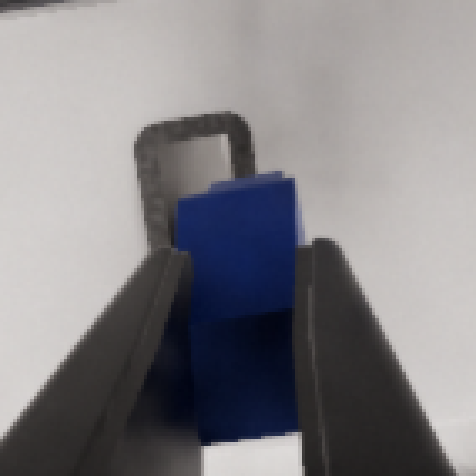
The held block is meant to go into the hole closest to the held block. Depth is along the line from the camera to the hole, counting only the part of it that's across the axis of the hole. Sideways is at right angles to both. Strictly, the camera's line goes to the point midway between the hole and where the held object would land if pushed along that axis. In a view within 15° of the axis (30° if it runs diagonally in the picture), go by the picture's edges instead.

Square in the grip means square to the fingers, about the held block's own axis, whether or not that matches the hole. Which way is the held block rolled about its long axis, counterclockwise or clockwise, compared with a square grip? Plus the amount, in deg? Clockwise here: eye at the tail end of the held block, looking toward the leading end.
counterclockwise, 7 degrees
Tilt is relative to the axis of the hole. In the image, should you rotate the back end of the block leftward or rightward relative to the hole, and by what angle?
Rightward, 10°
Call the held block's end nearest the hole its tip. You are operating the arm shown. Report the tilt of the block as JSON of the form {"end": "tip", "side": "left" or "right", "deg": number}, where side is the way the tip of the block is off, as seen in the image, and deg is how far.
{"end": "tip", "side": "right", "deg": 10}
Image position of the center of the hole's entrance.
(205, 232)
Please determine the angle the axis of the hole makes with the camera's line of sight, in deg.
15 degrees
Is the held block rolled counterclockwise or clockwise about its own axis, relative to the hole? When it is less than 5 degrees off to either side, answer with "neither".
neither
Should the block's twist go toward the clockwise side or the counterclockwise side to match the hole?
clockwise
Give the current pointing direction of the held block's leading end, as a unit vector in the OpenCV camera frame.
[0.16, -0.35, 0.92]
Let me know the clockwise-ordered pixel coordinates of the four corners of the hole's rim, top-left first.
(154, 144), (229, 132), (253, 316), (182, 327)
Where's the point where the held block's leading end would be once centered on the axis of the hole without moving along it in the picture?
(217, 266)
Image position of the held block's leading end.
(264, 272)
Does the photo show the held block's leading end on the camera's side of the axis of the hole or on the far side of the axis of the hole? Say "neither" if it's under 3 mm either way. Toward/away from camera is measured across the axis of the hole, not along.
neither
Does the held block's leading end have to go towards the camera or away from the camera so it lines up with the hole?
towards
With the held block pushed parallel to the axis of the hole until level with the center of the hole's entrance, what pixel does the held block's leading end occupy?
(247, 238)
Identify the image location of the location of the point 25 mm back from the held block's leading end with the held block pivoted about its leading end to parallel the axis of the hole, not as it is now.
(312, 367)
